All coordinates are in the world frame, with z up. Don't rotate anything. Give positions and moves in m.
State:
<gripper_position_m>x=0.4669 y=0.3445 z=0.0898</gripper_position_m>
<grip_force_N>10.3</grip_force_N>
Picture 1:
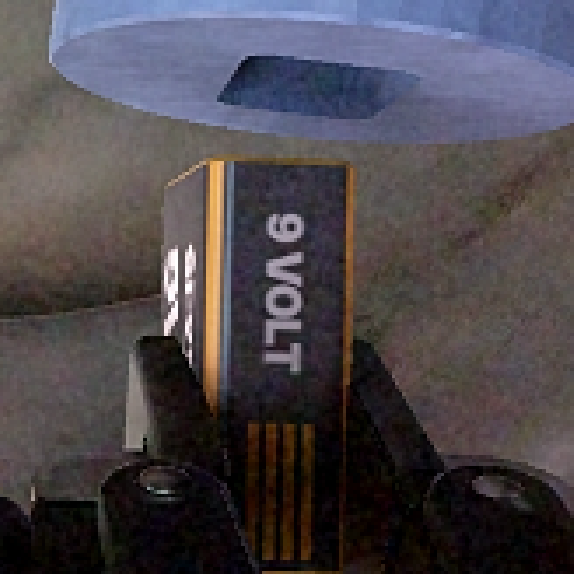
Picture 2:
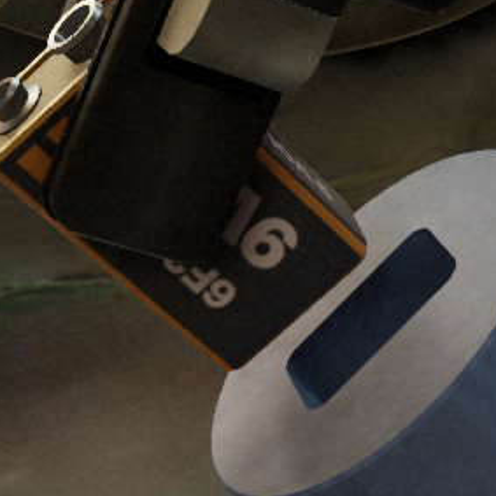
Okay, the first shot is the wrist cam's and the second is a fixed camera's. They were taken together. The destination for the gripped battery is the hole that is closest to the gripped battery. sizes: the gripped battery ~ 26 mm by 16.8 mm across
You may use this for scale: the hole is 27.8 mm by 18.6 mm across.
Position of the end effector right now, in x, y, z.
x=0.4669 y=0.3445 z=0.0898

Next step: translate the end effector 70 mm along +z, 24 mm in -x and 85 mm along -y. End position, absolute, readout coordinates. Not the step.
x=0.4429 y=0.2595 z=0.1598
